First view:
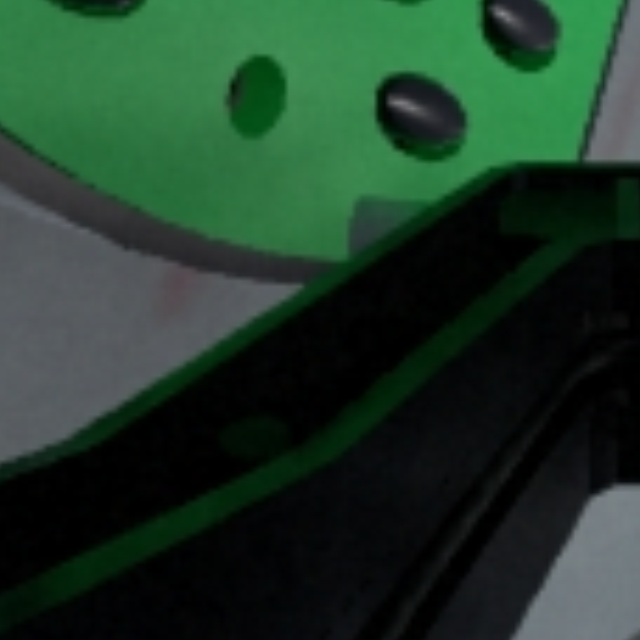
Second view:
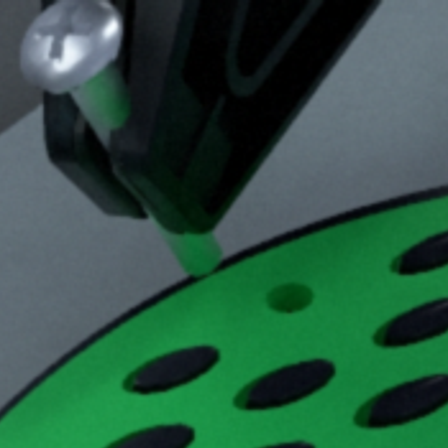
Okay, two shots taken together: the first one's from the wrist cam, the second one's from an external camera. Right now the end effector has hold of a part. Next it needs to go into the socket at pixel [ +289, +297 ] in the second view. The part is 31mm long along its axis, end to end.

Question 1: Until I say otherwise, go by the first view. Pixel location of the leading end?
(358, 232)
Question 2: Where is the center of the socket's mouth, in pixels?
(257, 96)
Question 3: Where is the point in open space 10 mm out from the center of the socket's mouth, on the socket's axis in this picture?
(409, 130)
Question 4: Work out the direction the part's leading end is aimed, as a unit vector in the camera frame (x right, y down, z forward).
[-0.99, -0.05, 0.13]
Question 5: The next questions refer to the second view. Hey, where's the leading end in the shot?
(201, 257)
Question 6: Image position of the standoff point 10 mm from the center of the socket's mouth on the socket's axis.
(284, 203)
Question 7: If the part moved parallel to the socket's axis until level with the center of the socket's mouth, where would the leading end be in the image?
(205, 295)
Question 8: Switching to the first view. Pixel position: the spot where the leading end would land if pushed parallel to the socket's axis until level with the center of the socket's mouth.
(299, 215)
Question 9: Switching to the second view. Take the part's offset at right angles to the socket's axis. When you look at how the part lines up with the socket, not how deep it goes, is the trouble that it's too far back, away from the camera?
Yes
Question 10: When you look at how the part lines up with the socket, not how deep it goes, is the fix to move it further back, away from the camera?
No
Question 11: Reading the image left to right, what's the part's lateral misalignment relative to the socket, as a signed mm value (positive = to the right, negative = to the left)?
-7.4 mm
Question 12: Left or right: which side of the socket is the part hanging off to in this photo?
left
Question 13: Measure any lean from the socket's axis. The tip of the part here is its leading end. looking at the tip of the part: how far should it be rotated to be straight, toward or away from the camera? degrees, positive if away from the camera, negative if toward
-20°
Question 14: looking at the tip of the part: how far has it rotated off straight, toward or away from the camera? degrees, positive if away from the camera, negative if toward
+20°
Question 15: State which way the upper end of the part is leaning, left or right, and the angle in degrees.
Left, 14 degrees
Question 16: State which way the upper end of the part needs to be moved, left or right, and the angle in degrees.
Right, 14 degrees
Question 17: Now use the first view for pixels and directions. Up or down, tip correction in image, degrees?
Up 9°
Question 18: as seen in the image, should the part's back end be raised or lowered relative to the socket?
it should be lowered.
